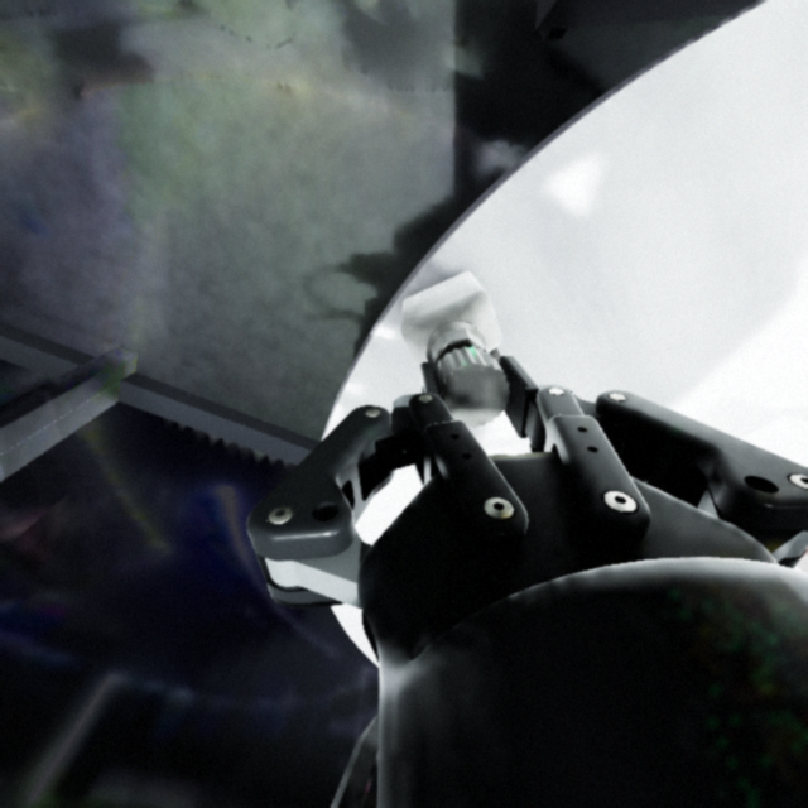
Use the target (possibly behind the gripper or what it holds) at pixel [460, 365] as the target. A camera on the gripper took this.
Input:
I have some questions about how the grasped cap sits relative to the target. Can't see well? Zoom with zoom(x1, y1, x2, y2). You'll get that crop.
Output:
zoom(400, 290, 530, 420)
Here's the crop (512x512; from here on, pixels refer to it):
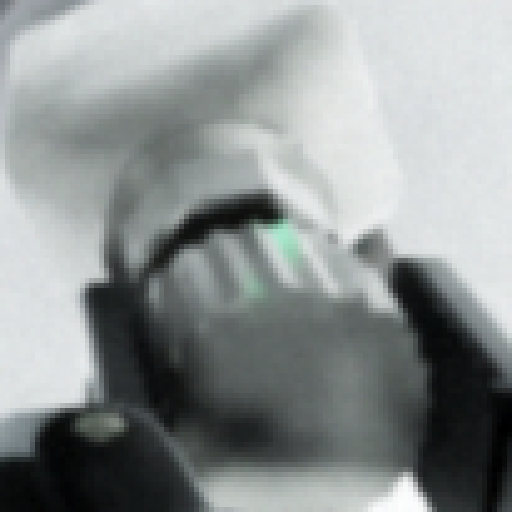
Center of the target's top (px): (236, 295)
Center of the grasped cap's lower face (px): (256, 350)
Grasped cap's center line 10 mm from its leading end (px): (273, 386)
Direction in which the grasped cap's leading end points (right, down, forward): [-0.04, -0.48, 0.88]
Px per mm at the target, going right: 8.2
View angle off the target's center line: 25°
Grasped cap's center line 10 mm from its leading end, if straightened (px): (267, 388)
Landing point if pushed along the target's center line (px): (249, 324)

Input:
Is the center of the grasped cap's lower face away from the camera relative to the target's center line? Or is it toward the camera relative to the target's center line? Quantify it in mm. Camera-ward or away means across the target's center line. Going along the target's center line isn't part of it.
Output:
4.3 mm away

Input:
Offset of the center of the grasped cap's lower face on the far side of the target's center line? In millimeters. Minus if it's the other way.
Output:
4.3

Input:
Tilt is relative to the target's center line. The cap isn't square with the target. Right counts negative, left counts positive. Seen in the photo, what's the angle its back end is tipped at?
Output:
-4°

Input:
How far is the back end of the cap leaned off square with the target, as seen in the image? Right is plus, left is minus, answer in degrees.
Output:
4°
